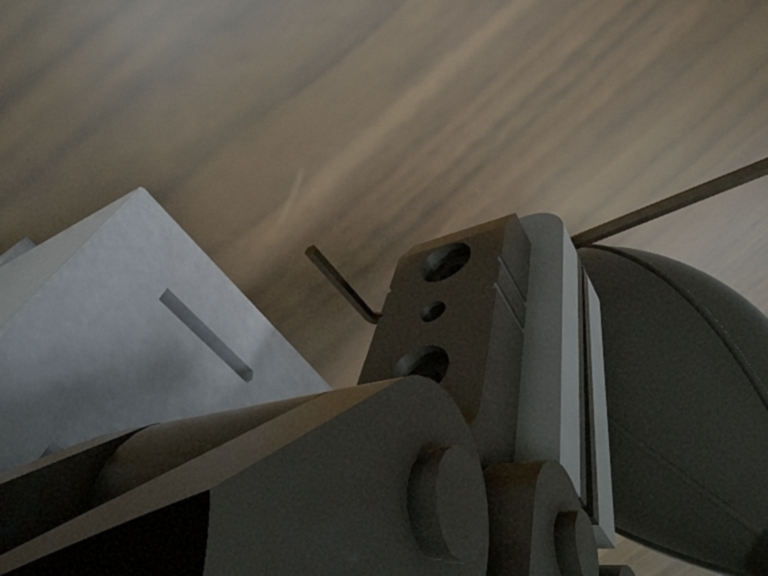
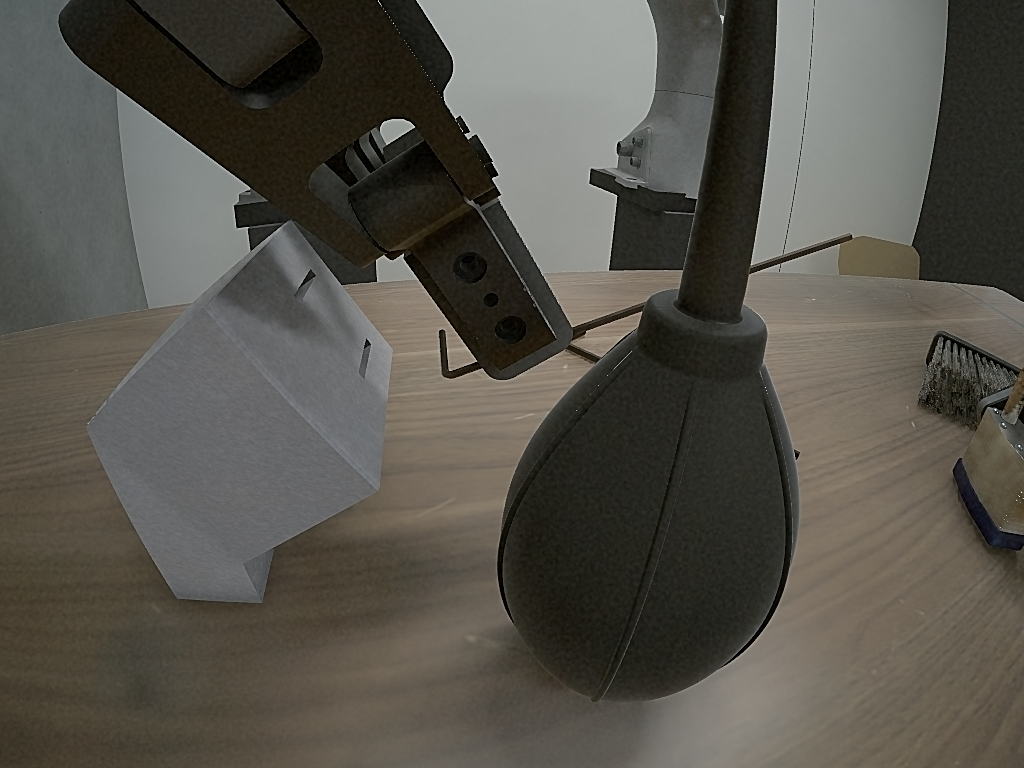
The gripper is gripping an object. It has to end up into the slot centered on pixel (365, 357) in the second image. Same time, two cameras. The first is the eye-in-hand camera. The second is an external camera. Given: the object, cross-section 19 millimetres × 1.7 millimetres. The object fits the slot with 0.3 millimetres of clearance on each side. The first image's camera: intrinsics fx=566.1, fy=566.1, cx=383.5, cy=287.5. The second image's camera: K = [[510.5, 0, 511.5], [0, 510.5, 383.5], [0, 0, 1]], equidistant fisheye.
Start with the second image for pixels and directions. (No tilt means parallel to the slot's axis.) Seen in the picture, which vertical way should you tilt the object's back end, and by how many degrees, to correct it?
Up, 10.8°
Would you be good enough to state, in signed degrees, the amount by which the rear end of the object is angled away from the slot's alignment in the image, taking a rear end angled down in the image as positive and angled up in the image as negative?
+10.8°
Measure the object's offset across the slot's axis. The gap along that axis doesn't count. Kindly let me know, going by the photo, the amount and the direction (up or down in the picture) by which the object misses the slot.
Down, 9.9 mm
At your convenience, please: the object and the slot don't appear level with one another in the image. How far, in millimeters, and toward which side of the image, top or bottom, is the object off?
Toward the bottom, 9.9 mm
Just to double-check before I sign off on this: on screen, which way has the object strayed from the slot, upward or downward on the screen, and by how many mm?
Downward, 9.9 mm
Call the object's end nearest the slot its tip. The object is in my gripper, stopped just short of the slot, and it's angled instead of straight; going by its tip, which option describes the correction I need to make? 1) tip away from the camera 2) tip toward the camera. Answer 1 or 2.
1
